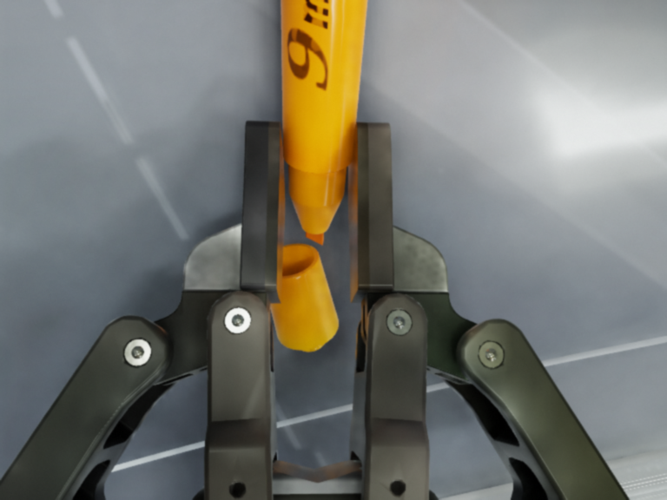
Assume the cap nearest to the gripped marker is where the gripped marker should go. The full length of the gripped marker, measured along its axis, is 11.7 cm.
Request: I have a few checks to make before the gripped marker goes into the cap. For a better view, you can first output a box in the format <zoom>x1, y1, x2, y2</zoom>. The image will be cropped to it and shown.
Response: <zoom>220, 110, 420, 310</zoom>
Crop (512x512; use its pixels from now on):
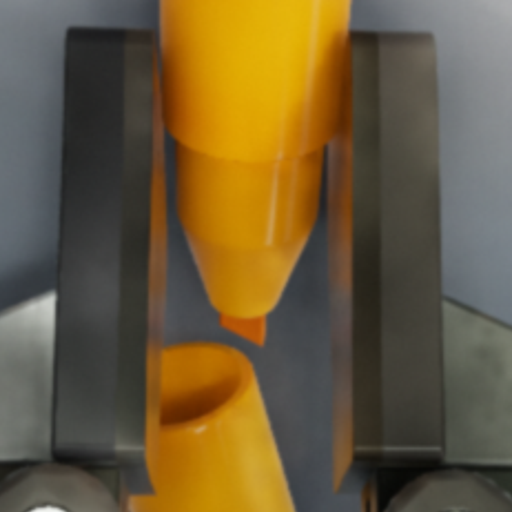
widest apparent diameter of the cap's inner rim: 131 px
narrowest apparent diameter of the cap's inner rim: 73 px
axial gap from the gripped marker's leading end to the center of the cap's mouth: 0.2 cm
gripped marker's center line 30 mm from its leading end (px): [258, 80]
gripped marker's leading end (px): [247, 338]
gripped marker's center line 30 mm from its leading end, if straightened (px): [186, 75]
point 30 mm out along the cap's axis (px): [108, 126]
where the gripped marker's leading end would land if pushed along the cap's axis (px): [251, 357]
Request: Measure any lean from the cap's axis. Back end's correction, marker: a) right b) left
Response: b
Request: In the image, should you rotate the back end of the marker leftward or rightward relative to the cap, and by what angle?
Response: Leftward, 12°
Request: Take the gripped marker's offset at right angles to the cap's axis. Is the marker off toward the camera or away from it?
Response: away
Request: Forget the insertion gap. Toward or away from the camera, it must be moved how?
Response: Toward the camera
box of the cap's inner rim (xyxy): [115, 347, 242, 425]
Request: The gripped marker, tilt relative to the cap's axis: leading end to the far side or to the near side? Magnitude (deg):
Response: far side, 6°
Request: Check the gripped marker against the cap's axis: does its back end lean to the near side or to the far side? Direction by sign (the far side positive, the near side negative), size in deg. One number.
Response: -6
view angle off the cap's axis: 56°
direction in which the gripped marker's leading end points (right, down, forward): [-0.05, 0.78, 0.62]
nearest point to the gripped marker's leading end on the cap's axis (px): [173, 366]
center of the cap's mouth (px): [178, 385]
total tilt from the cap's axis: 14°
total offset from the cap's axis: 0.8 cm
